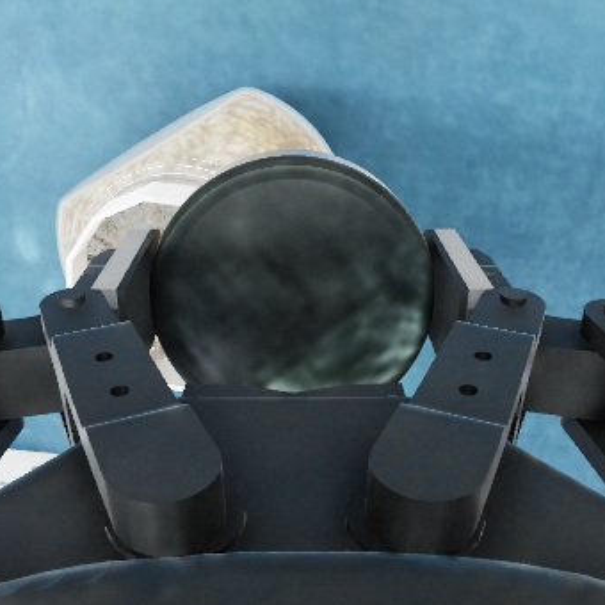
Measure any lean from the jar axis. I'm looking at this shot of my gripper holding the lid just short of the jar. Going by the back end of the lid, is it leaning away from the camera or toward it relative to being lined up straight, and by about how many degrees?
Toward the camera, 9°

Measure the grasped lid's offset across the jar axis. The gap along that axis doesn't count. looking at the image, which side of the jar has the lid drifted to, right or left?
right

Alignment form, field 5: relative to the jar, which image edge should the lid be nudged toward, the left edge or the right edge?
Left edge

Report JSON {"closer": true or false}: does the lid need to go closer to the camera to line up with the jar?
{"closer": false}

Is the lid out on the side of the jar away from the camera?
No
